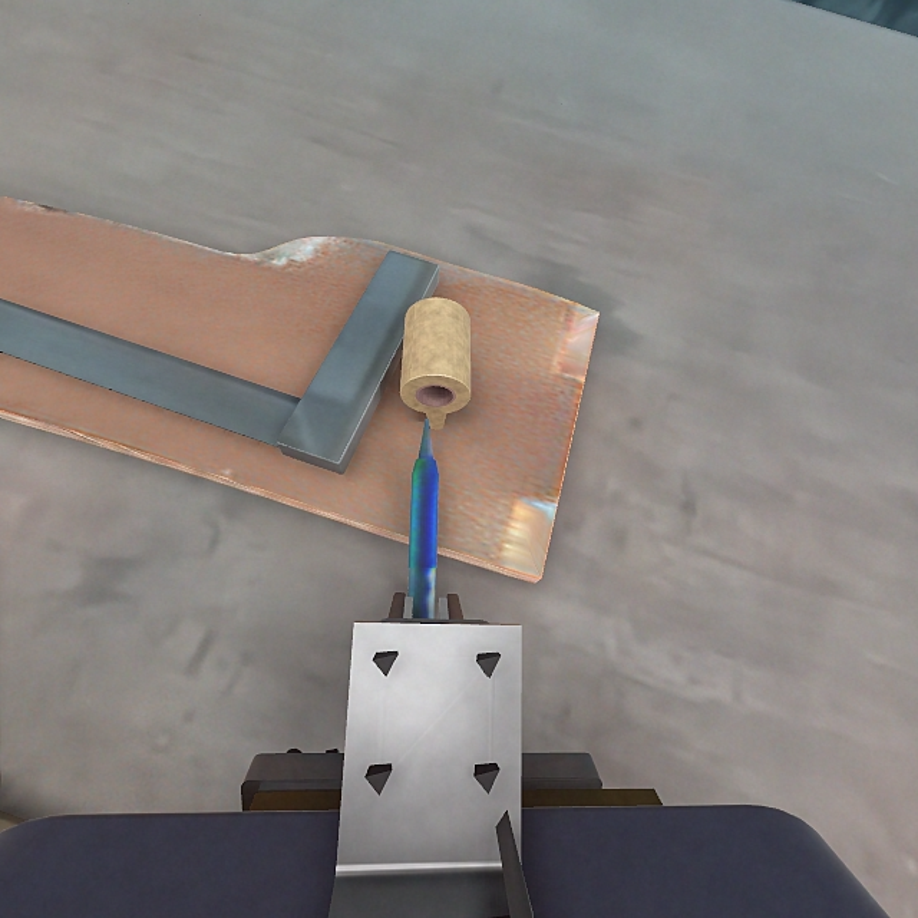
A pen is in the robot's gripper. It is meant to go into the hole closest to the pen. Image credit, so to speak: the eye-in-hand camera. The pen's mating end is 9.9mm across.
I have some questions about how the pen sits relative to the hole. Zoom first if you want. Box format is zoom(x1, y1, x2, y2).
zoom(350, 360, 500, 510)
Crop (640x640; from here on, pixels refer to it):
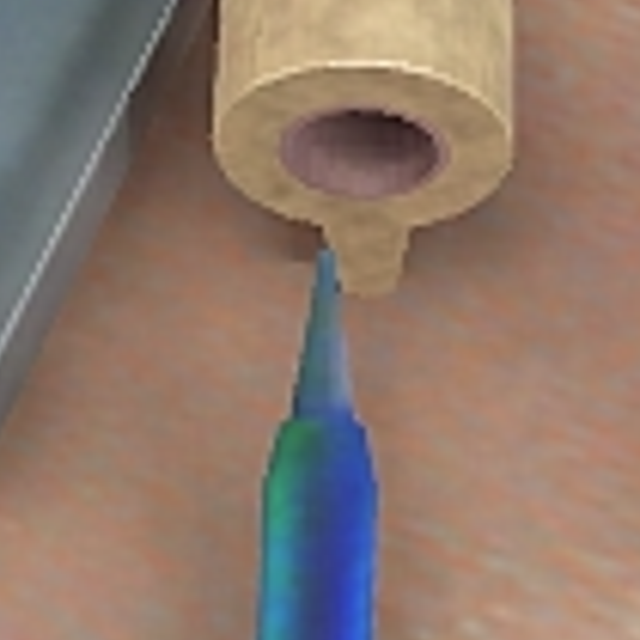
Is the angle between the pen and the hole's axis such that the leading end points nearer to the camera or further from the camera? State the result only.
Nearer
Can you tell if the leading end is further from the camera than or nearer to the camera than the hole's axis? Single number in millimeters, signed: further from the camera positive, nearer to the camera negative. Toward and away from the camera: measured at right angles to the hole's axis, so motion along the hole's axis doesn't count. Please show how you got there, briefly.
Leading end at (326, 251), hole at (363, 153)
Gap along the axis ≈ 10.0 mm
Pushed straight in, it lands at (330, 168)
Its miss has a component of 16.7 px further from the camera
Scale that way ≈ 5.3 px/mm
Offset = 16.7 / 5.3 = 3.2 mm
Answer: 3.2
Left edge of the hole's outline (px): (287, 149)
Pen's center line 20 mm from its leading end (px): (321, 442)
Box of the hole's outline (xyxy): [288, 110, 437, 193]
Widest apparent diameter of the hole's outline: 150 px
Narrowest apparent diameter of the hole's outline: 83 px
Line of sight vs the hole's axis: 57°
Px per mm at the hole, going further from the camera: 5.4
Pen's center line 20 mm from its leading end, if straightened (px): (320, 428)
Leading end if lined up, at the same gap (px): (360, 236)
